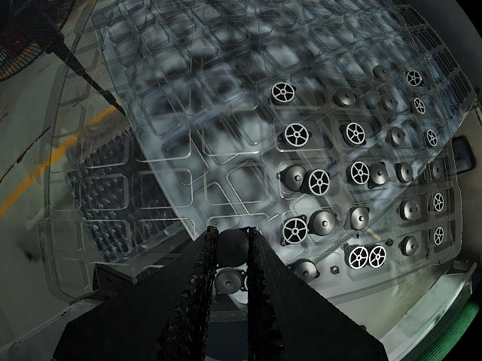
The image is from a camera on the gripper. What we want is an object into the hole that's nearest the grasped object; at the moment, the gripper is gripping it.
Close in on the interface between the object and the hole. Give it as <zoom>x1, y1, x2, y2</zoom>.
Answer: <zoom>130, 170, 290, 330</zoom>
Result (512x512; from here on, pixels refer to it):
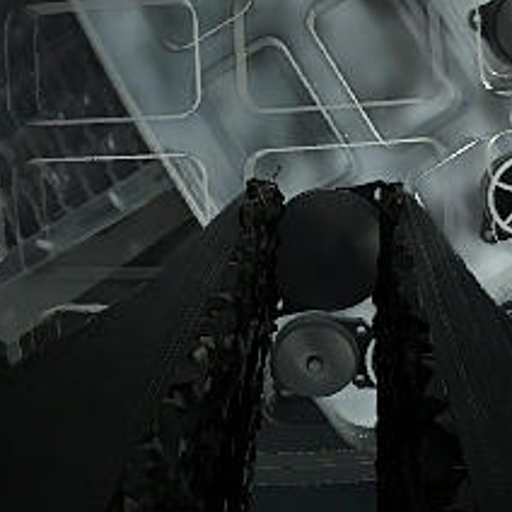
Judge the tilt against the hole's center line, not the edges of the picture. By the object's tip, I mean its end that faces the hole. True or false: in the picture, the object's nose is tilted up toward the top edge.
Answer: False
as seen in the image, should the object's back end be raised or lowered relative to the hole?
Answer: it should be lowered.
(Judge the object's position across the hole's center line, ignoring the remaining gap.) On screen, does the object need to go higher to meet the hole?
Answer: Yes
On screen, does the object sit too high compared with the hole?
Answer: No
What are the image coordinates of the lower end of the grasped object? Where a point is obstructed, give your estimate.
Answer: (328, 248)
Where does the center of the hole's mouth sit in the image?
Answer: (350, 209)
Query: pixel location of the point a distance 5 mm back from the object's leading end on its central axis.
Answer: (328, 250)
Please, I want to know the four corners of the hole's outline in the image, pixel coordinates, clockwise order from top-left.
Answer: (239, 149), (450, 134), (459, 263), (250, 279)
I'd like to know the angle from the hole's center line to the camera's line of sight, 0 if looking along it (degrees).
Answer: 8
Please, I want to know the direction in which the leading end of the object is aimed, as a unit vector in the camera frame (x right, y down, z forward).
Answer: [-0.04, 0.26, 0.97]
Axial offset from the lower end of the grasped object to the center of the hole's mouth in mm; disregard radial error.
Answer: Unclear when looking along the axis: about 19 to 34 mm. A side view would settle it.
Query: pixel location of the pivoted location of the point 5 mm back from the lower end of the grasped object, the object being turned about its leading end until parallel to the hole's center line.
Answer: (328, 255)
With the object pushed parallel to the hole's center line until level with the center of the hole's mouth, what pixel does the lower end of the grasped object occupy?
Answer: (330, 217)
